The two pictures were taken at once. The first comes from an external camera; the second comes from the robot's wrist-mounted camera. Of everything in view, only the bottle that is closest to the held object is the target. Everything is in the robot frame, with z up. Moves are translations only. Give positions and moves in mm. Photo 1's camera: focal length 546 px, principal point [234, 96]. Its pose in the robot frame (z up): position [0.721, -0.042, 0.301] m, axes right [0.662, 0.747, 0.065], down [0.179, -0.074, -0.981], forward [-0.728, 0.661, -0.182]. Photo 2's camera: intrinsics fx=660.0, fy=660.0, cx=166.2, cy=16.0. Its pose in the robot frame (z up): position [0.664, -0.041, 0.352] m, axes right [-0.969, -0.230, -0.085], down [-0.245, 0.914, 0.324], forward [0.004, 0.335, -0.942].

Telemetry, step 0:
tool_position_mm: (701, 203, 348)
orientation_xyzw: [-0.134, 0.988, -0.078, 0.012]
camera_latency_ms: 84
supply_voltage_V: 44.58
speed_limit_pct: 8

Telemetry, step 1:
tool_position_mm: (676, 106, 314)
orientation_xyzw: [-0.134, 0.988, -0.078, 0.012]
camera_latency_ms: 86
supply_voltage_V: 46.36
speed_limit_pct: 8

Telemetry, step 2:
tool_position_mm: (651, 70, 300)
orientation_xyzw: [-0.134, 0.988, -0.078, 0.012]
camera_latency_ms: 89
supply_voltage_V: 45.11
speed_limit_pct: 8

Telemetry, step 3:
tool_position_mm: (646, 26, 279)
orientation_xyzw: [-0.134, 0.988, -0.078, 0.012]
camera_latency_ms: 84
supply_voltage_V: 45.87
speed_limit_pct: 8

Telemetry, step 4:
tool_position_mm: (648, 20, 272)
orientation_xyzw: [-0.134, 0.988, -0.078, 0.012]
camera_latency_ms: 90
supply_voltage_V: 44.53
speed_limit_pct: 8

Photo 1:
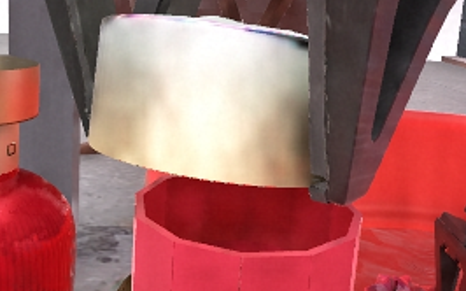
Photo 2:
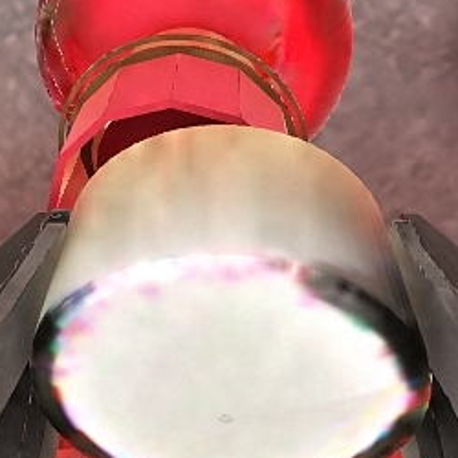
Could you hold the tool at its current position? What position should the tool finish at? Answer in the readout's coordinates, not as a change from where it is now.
(648, 20, 272)

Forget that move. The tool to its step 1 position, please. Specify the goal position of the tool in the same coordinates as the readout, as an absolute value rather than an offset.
(676, 106, 314)

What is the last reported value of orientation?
[-0.134, 0.988, -0.078, 0.012]
